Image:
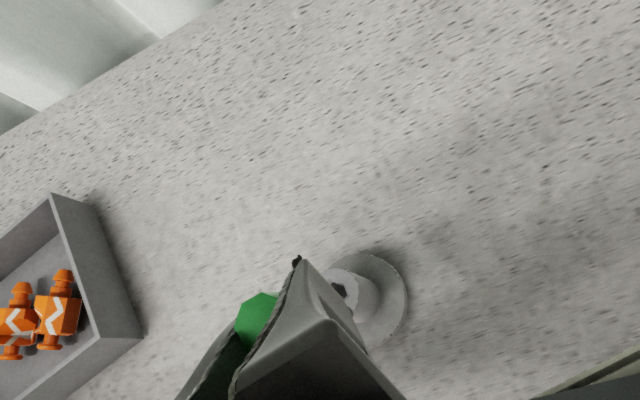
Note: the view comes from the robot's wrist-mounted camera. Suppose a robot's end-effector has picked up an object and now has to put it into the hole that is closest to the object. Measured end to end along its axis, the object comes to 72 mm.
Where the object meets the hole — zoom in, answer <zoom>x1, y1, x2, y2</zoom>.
<zoom>290, 230, 450, 390</zoom>
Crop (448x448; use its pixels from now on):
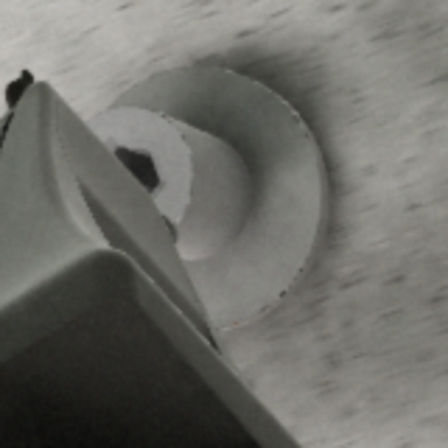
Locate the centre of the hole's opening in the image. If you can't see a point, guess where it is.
(126, 175)
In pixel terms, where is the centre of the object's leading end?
(168, 235)
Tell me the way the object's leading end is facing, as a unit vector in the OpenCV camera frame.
[0.37, 0.17, 0.91]
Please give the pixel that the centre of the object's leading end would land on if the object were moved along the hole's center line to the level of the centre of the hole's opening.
(199, 241)
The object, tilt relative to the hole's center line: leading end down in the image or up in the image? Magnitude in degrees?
Hard to tell from this view: probably between 39 deg up and 2 deg down. A closer look or another angle would help.
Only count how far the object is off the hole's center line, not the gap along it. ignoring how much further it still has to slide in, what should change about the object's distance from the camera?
make it farther
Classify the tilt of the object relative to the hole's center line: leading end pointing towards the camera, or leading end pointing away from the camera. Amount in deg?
Can't tell exactly from this view: probably between 11 deg towards and 30 deg away. I'd look again from closer, or from another side.
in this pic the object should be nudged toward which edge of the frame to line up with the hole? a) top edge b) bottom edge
a
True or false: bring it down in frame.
False
